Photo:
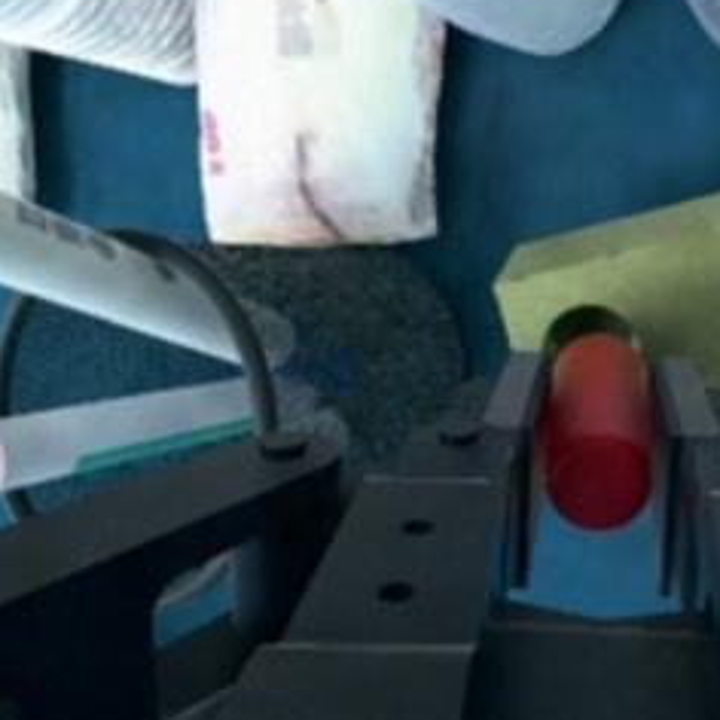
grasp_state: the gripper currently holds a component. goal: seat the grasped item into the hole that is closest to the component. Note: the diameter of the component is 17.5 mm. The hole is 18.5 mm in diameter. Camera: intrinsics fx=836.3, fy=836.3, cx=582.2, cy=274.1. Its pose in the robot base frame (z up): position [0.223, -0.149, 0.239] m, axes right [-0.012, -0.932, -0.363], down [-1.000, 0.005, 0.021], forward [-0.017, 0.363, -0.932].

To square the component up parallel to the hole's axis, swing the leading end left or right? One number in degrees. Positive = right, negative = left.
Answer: 0
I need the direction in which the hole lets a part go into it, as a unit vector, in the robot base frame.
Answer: [0.19, 0.33, -0.92]
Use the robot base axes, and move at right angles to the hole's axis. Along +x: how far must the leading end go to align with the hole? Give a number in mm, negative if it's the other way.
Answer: 3.5
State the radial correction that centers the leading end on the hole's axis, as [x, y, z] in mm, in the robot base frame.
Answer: [3.5, 1.5, 1.3]
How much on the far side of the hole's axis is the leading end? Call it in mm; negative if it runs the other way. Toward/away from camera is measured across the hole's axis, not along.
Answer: 3.5
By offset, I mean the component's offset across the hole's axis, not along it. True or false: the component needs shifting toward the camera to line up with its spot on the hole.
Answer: True
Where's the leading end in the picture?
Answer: (599, 379)
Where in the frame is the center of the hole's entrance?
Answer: (590, 352)
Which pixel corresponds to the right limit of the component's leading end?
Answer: (647, 381)
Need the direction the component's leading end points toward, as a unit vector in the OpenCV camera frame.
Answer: [0.02, -0.20, 0.98]
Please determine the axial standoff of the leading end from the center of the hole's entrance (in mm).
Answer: 5.2
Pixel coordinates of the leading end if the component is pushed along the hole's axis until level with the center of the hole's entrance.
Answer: (599, 370)
